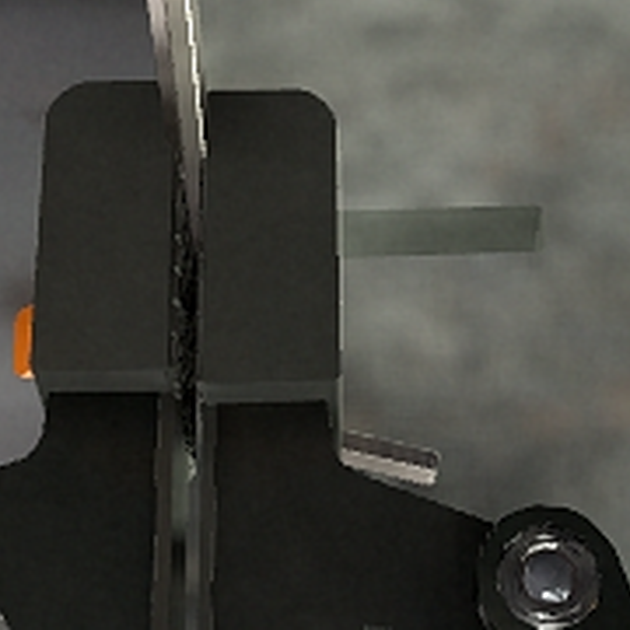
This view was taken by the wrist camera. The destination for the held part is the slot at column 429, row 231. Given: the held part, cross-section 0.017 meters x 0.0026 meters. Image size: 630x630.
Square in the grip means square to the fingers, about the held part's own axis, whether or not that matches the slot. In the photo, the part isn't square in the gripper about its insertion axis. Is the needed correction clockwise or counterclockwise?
Counterclockwise
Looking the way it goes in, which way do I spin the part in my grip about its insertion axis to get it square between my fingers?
Counterclockwise
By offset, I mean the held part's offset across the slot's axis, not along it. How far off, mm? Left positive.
7.8 mm
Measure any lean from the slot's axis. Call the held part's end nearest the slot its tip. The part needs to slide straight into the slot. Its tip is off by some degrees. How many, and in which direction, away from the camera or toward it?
5.2 degrees, toward the camera.
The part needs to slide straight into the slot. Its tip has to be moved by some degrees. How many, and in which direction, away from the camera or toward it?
5.2 degrees, away from the camera.
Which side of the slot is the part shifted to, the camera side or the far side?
The camera side, 21.8 mm.
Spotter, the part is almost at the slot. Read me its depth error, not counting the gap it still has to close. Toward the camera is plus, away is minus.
+21.8 mm
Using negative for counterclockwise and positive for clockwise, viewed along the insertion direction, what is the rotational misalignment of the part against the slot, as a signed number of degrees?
+15.8°
